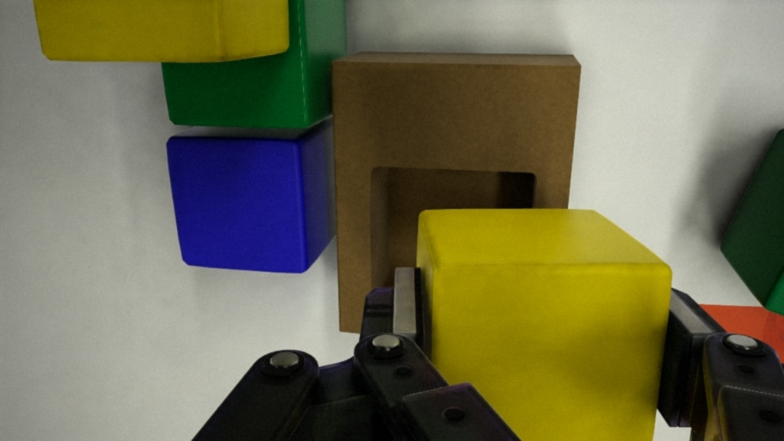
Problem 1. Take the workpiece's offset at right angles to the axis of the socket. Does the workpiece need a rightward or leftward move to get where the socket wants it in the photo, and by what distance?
Leftward, 19 mm
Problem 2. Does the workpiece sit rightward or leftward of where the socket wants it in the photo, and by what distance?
Rightward, 19 mm
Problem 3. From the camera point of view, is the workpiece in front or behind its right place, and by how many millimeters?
In front, 3 mm
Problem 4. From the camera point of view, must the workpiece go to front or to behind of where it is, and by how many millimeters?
To behind, 3 mm
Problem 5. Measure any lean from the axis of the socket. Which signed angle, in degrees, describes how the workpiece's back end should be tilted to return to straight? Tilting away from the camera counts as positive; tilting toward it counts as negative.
+6°
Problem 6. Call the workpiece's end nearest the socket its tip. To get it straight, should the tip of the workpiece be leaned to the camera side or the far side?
Lean it 6° to the camera side.
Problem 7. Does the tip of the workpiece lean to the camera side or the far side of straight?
It leans to the far side, by 6°.
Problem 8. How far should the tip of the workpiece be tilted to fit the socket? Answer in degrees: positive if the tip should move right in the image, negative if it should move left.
+10°
